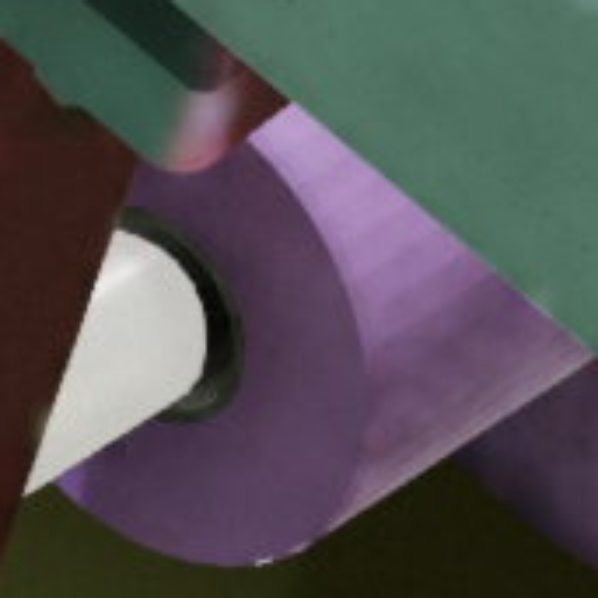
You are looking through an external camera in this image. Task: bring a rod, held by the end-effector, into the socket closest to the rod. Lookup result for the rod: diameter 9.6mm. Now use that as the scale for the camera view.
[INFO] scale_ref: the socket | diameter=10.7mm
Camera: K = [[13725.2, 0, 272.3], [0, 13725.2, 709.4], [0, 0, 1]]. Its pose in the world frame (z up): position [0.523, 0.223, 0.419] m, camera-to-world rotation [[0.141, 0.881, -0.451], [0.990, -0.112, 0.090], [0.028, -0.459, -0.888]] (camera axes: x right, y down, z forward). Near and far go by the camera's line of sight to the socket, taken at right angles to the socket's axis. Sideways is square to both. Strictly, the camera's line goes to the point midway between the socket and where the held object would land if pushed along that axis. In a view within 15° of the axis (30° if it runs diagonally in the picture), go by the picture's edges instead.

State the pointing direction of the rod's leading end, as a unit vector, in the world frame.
[-0.58, 0.72, -0.38]
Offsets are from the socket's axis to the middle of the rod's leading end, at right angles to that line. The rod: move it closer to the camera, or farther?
Farther
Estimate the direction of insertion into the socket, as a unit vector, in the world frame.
[-0.58, 0.72, -0.38]
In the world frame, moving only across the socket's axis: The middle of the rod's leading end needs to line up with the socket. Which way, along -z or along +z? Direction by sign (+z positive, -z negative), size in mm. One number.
-2
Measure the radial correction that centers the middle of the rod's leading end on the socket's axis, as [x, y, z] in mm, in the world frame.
[0.2, -0.7, -1.6]
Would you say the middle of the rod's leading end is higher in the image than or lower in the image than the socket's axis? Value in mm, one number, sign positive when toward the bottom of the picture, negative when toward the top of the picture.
0
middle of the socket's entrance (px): (151, 314)
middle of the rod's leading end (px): (146, 306)
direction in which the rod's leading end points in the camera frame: [0.62, -0.41, 0.67]
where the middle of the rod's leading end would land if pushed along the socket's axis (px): (165, 294)
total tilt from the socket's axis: 0.1 deg
